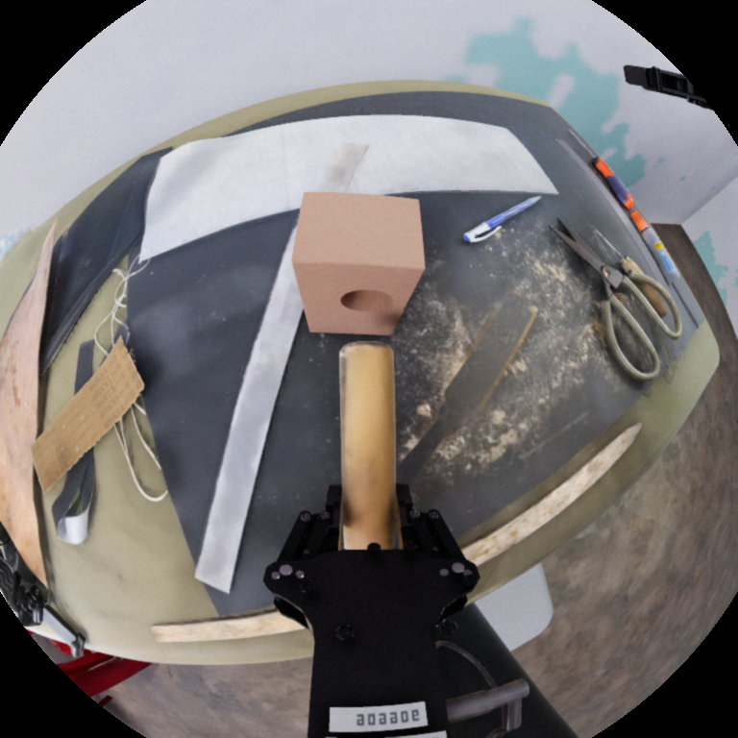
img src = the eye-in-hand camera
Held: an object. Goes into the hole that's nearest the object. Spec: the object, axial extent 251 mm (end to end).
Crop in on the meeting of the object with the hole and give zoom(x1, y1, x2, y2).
zoom(170, 240, 510, 580)
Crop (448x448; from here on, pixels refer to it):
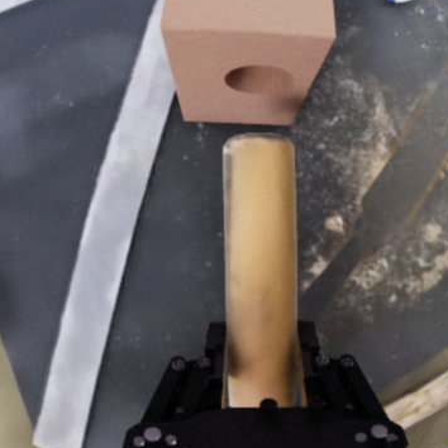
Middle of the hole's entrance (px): (259,80)
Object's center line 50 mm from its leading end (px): (259,251)
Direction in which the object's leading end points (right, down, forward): [-0.01, -0.99, 0.14]
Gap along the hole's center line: 28.7 mm
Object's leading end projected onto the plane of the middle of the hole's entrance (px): (259,80)

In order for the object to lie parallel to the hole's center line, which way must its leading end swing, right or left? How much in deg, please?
Right, 1°

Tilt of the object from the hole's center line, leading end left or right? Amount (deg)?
Left, 1°

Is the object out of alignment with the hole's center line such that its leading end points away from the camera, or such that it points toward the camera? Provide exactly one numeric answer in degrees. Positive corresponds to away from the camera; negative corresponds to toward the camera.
-4

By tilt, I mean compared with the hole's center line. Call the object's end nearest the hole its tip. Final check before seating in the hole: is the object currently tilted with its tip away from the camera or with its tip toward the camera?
It is tilted with its tip 4° toward the camera.
